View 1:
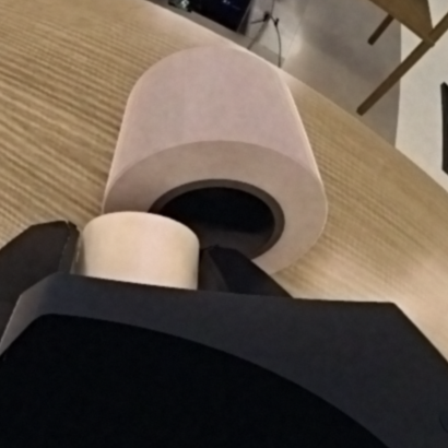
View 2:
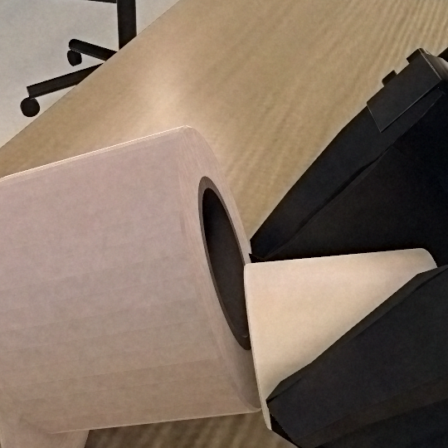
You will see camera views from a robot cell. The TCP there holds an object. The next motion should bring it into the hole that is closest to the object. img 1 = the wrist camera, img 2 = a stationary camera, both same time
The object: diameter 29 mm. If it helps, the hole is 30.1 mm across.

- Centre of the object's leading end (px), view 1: (140, 240)
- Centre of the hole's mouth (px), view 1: (215, 229)
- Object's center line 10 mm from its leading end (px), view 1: (136, 278)
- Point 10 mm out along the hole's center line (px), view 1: (215, 263)
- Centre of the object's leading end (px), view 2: (256, 344)
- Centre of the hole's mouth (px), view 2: (227, 260)
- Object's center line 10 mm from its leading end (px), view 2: (314, 341)
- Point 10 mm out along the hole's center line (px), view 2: (278, 250)
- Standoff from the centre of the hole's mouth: 3 mm
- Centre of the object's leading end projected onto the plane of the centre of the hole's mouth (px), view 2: (238, 346)
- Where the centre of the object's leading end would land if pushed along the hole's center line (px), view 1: (142, 230)
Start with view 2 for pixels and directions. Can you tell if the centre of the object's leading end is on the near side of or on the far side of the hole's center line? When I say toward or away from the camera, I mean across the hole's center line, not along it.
Near side
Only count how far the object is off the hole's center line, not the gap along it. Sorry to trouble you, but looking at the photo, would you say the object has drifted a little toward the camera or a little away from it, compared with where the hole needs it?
toward
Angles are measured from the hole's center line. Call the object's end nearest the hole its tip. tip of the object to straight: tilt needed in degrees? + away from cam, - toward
+7°
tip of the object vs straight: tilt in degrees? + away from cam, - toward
-7°
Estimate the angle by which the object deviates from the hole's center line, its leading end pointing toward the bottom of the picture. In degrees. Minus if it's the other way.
-6
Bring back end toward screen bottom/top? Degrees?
Toward screen top, 6°
